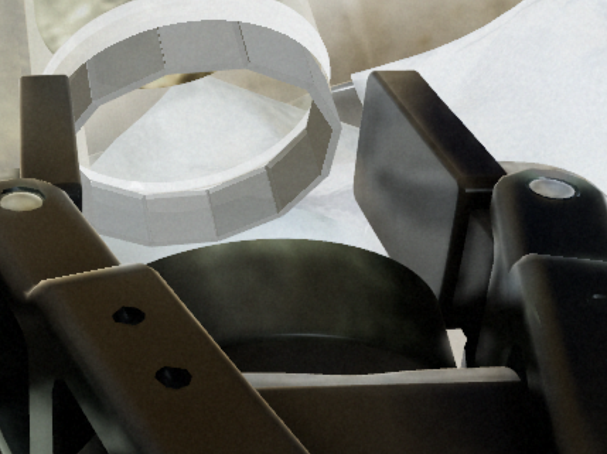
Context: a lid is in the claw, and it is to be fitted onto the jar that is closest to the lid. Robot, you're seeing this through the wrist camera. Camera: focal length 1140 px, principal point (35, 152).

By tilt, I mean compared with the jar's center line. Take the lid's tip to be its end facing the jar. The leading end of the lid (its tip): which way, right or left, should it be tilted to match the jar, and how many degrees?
Left, 4°
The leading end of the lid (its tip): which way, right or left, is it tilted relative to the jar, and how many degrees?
Right, 4°
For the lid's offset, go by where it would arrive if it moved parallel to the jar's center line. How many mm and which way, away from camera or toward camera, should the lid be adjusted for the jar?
2 mm away from the camera.
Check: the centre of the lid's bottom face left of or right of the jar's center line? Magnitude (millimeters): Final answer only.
1 mm right
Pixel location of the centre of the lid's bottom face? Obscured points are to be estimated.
(244, 347)
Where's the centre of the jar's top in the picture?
(194, 164)
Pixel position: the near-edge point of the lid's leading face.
(220, 241)
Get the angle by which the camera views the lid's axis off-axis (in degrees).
61
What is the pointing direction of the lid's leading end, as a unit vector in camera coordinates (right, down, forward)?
[-0.03, -0.77, 0.64]
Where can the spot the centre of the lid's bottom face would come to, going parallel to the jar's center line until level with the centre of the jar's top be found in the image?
(198, 155)
